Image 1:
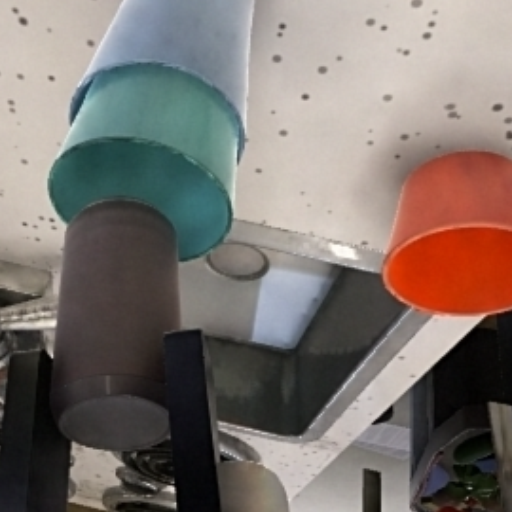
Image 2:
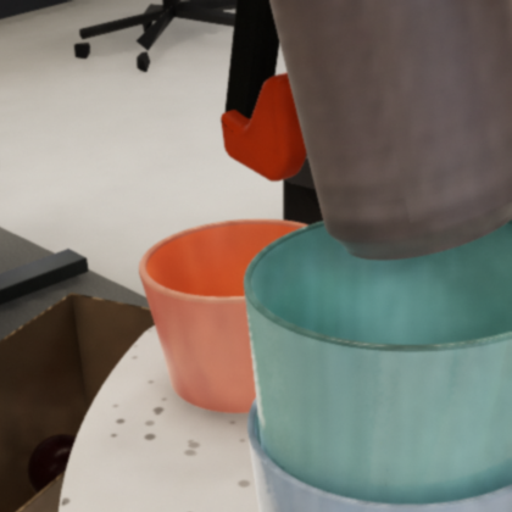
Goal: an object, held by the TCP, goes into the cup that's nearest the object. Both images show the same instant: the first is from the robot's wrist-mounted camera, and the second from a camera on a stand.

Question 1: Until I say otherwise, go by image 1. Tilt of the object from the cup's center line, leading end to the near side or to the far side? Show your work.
If it were straight, the object would be seen about 54° from end-on
It's seen about 46° from end-on
Its rear end leans 54 - 46 = 8° to the near side, so its leading end points to the far side
=> Far side

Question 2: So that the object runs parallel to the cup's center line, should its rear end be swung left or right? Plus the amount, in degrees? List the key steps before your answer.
Leading end at (121, 230)
50 mm back along its center line: (117, 408)
If it were straight, that would be at (68, 416)
The difference has a component of 44.5 px right
At about 4.83 px/mm, that's 44.5 / 4.83 = 9.2 mm
Its rear end leans asin(9.2 / 50) = 11° that way, so its leading end points left
=> 11° left

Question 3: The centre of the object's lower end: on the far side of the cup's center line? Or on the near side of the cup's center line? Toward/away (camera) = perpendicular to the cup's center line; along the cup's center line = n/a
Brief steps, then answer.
Image 1: leading end at (121, 230), cup at (138, 206)
Image 2: leading end at (430, 223), cup at (407, 271)
Let g be the gap along the axis, d the offset away from image 1's camera, and s the offset to the right in image 1
s ≈ -2.6 mm
In image 1 it looks 6.9 mm out along the axis: 0.79 g + 0.62 d + 0.01 s = 6.9
In image 2 it looks 2.6 mm across the axis (right is positive): 0.73 d - 0.68 s = 2.6
Solving: g = 7.9 mm, d = 1.1 mm
=> Far side

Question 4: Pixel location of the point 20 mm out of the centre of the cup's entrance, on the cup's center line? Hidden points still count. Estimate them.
(121, 270)

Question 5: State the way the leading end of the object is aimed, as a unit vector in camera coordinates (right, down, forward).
[0.00, -0.78, 0.63]

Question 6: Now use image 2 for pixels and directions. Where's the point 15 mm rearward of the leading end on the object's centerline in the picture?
(410, 120)

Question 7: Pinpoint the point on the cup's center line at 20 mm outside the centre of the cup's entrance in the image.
(416, 136)

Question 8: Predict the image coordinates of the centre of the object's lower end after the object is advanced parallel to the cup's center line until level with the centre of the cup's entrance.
(425, 274)

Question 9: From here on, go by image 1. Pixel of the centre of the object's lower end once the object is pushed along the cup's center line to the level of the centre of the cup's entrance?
(128, 206)

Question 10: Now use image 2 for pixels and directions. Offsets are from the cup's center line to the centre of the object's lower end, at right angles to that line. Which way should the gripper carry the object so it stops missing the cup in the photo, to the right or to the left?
It should carry it to the left.
